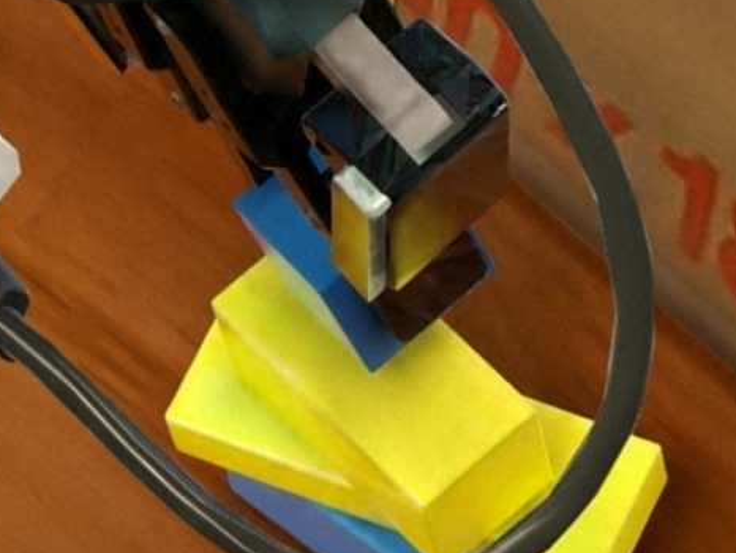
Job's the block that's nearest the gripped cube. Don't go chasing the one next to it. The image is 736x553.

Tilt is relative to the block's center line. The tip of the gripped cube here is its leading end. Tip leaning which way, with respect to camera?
Toward the camera.
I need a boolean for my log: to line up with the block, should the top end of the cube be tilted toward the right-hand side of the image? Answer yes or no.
yes
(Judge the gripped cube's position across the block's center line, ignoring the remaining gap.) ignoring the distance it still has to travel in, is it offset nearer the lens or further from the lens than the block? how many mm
further from the lens, 8 mm
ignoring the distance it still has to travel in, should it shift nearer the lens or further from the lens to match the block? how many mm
nearer the lens, 8 mm
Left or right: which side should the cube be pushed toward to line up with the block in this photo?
left
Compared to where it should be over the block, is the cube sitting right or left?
right
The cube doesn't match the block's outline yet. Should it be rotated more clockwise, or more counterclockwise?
It should be rotated more counterclockwise.
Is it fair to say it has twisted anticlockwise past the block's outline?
No
